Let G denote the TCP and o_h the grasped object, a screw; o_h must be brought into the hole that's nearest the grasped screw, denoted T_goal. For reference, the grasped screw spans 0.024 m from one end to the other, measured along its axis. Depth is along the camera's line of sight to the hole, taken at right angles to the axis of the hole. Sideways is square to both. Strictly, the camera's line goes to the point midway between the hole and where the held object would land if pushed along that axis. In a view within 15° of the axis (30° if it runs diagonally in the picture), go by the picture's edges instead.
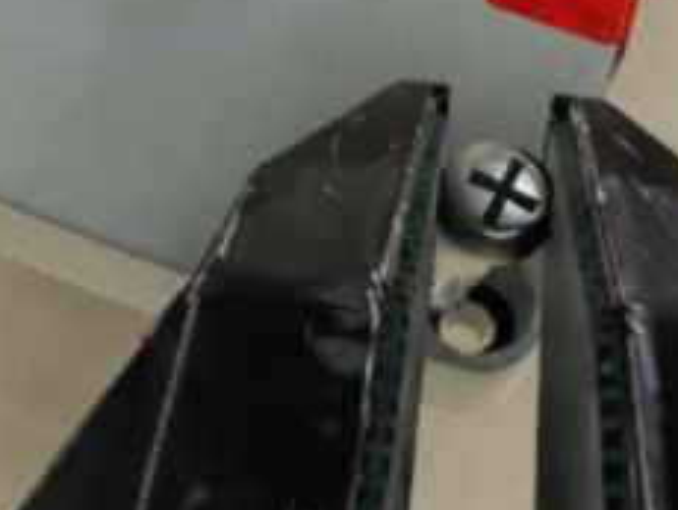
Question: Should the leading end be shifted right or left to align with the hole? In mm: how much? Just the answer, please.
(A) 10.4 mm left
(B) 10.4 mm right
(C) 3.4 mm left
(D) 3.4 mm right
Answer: D

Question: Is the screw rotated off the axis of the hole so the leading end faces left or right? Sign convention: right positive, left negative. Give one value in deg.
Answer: -4
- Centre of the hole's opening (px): [478, 301]
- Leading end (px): [434, 289]
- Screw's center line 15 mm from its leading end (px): [473, 234]
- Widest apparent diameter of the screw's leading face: 58 px
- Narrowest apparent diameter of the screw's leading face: 53 px
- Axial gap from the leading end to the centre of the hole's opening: 1.6 mm
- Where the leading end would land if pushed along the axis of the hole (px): [433, 294]
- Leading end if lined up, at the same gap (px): [481, 296]
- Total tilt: 4 degrees
